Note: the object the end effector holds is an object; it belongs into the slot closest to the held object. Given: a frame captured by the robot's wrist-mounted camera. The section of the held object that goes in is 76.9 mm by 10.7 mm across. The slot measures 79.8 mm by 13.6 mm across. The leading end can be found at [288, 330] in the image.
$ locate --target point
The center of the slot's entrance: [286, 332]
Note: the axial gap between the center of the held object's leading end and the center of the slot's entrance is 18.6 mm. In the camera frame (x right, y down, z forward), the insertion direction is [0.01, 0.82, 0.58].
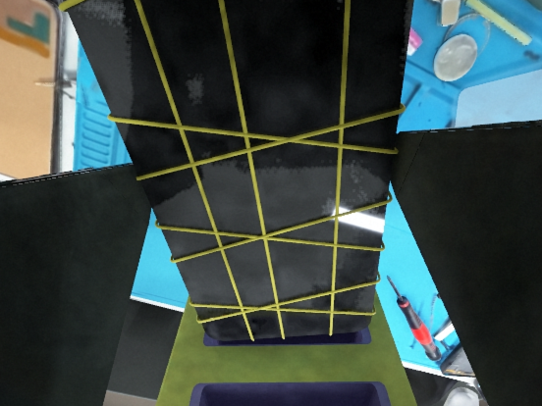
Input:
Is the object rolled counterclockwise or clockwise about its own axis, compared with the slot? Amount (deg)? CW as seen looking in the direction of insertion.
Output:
counterclockwise, 0.3 degrees
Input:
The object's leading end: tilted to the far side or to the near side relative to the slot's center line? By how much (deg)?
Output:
far side, 1.0 degrees
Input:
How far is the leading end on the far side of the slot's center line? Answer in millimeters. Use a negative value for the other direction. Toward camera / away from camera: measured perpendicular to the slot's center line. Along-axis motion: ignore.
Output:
-11.4
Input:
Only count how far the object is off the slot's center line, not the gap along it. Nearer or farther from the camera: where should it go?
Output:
farther
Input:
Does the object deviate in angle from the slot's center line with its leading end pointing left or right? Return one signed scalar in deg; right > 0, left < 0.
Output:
+5.3
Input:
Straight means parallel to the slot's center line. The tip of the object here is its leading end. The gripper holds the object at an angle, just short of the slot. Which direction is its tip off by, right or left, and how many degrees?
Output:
Right, 5.3 degrees
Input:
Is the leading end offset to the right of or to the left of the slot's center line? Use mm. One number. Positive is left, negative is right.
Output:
-0.8
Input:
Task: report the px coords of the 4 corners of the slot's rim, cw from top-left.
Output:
[214, 322], [358, 320], [364, 343], [210, 344]
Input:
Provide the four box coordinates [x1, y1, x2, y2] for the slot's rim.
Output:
[210, 320, 364, 344]
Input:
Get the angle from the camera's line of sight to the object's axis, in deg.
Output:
33.0 degrees
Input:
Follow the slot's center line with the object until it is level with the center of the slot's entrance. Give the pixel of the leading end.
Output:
[288, 352]
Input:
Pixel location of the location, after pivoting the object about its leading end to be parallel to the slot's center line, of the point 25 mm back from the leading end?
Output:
[289, 295]
